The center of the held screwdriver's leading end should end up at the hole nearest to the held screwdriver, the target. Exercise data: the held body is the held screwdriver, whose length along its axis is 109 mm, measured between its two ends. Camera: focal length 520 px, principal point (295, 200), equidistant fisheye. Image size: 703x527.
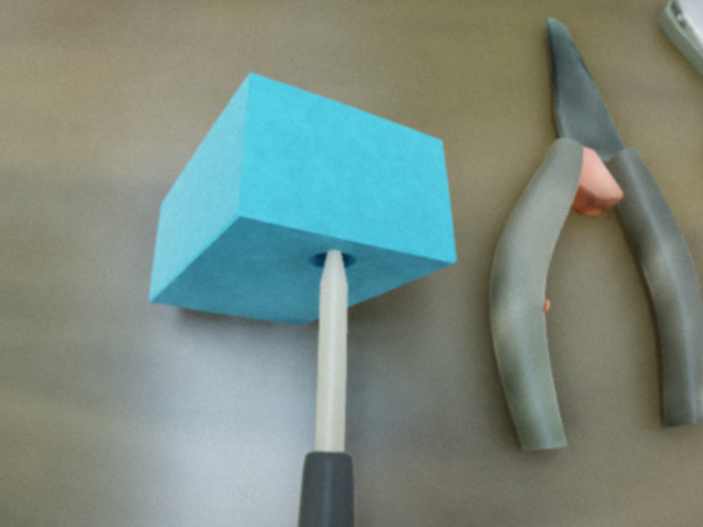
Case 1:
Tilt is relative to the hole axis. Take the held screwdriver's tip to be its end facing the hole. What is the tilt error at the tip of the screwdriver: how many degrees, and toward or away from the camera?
2° toward the camera
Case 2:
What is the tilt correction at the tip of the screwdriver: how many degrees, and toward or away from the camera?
2° away from the camera
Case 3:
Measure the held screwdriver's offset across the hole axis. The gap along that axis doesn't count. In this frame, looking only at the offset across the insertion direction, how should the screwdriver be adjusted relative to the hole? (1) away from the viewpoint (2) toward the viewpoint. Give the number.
1
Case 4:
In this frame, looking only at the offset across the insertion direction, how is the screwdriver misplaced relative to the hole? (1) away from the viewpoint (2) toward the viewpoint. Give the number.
2
